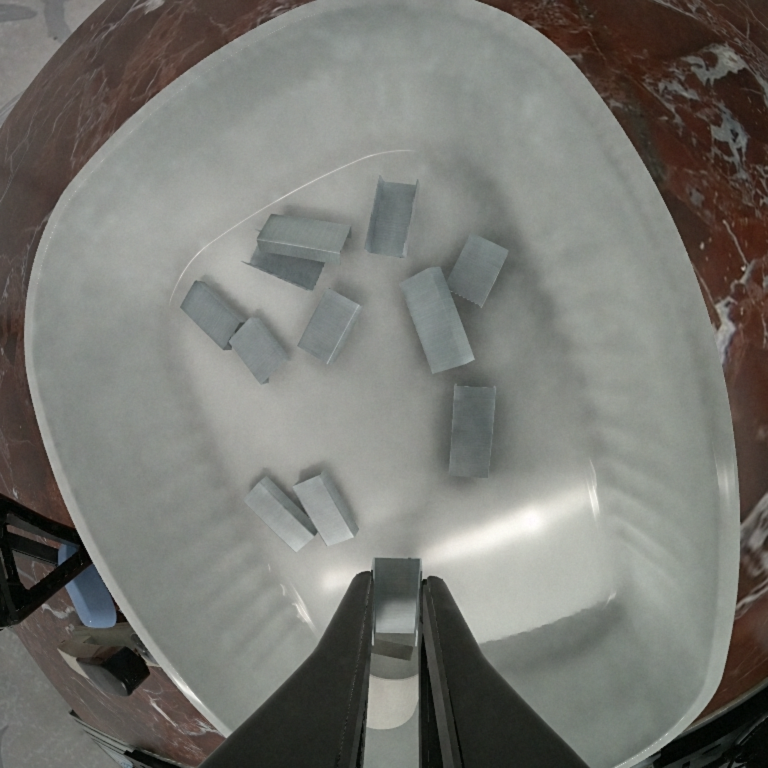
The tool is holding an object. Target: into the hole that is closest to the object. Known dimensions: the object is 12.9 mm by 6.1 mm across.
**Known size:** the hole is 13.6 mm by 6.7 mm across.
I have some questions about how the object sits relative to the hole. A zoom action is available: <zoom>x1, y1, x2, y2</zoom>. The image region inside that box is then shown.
<zoom>290, 510, 460, 680</zoom>
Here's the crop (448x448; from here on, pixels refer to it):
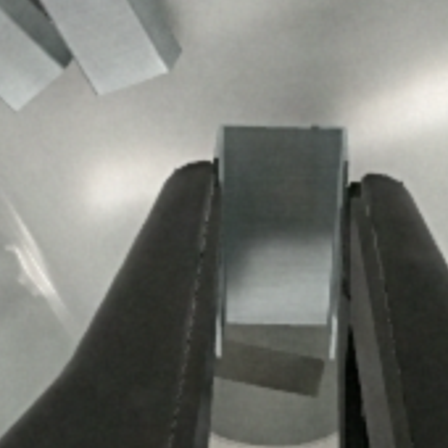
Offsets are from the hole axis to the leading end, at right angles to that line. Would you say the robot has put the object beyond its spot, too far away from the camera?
No
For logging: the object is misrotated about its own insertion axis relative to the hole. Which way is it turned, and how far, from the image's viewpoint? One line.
counterclockwise 9 degrees
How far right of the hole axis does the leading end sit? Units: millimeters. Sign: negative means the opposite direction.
0.5
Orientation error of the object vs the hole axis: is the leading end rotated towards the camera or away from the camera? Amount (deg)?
away, 1°
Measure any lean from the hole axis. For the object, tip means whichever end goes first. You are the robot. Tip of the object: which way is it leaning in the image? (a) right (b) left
a
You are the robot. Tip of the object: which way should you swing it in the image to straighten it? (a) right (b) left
b
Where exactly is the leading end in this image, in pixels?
(275, 339)
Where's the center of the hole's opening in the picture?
(265, 367)
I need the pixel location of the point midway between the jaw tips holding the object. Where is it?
(279, 213)
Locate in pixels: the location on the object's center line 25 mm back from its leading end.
(281, 175)
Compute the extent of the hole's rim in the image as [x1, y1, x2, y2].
[203, 337, 326, 397]
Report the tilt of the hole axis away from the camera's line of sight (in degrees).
42°
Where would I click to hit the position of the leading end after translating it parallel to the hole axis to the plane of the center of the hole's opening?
(267, 379)
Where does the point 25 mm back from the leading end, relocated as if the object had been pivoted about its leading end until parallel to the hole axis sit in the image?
(307, 176)
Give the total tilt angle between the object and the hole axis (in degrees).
6°
